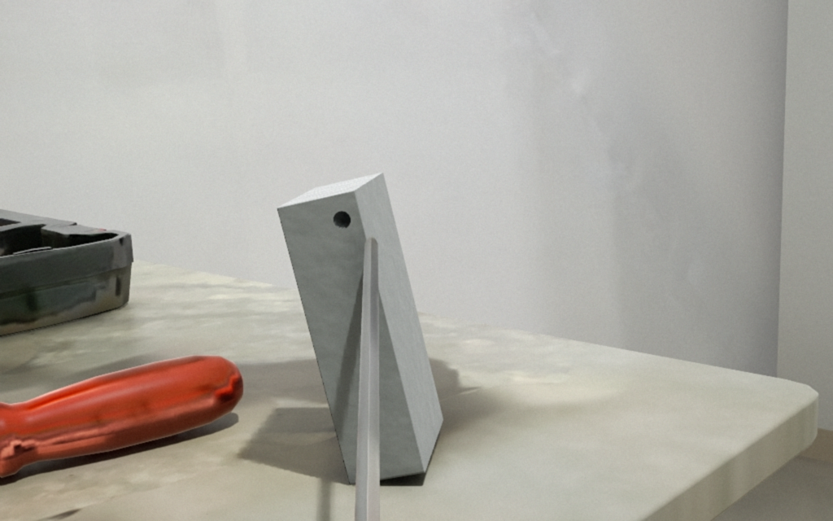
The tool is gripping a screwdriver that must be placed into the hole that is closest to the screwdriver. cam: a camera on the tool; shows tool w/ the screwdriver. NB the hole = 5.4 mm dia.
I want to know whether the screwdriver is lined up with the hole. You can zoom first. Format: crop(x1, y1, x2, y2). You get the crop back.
crop(300, 180, 440, 320)
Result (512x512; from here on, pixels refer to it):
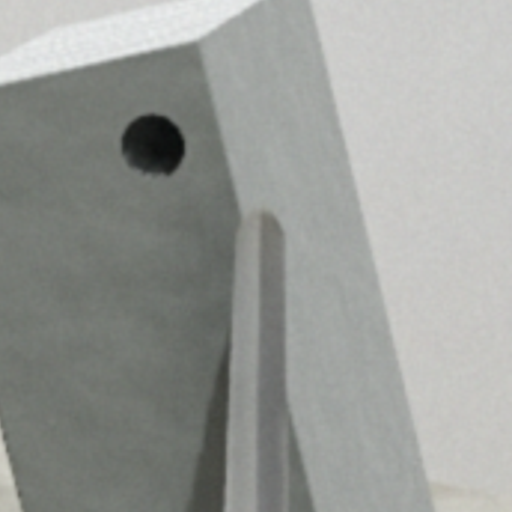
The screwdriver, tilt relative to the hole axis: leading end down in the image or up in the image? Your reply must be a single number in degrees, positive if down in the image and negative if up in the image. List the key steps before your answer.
Leading end at [260, 213]
50 mm back along its center line: [256, 439]
If it were straight, that would be at [121, 343]
The difference has a component of 96.3 px down in the image
At about 14.1 px/mm, that's 96.3 / 14.1 = 6.8 mm
Its rear end leans asin(6.8 / 50) = 8° that way, so its leading end points up in the image
Answer: -8
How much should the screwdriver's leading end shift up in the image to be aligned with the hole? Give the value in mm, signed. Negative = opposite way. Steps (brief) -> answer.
Leading end at [260, 213], hole at [153, 146]
Gap along the axis ≈ 1.6 mm
Pushed straight in, it lands at [264, 209]
Its miss has a component of 60.3 px down in the image
Scale that way ≈ 11.93 px/mm
Offset = 60.3 / 11.93 = 5.1 mm
Answer: +5.1
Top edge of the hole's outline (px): [152, 114]
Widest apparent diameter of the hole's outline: 66 px
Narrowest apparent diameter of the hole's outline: 62 px
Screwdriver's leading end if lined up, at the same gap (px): [148, 149]
